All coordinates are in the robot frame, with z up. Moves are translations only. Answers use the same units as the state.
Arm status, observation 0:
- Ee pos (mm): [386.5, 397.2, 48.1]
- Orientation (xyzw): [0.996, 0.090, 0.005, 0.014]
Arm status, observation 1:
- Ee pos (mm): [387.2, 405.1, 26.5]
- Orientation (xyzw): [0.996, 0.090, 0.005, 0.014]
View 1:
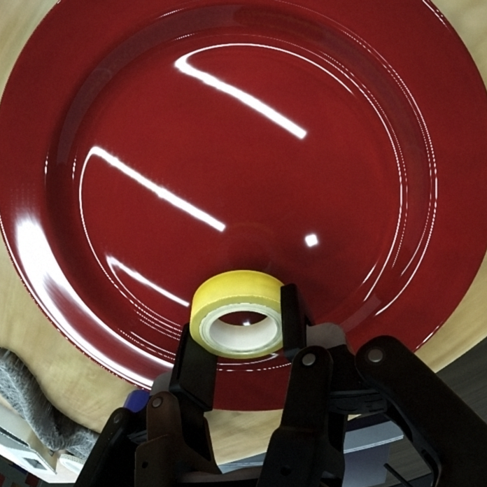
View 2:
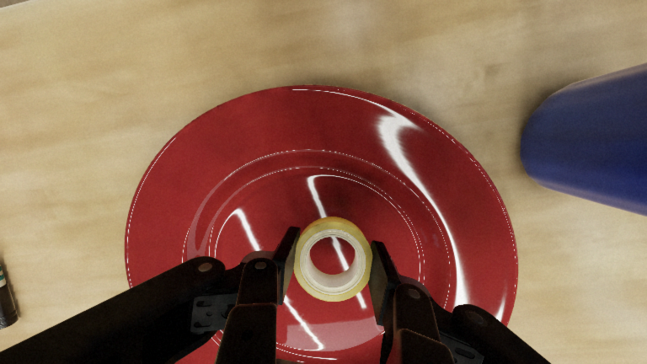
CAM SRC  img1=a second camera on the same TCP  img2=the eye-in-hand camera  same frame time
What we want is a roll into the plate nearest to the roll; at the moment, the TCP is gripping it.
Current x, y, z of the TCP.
[387.2, 405.1, 26.5]
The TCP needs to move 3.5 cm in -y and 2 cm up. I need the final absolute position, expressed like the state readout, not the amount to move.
[387.2, 370.1, 46.5]
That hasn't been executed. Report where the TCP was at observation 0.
[386.5, 397.2, 48.1]
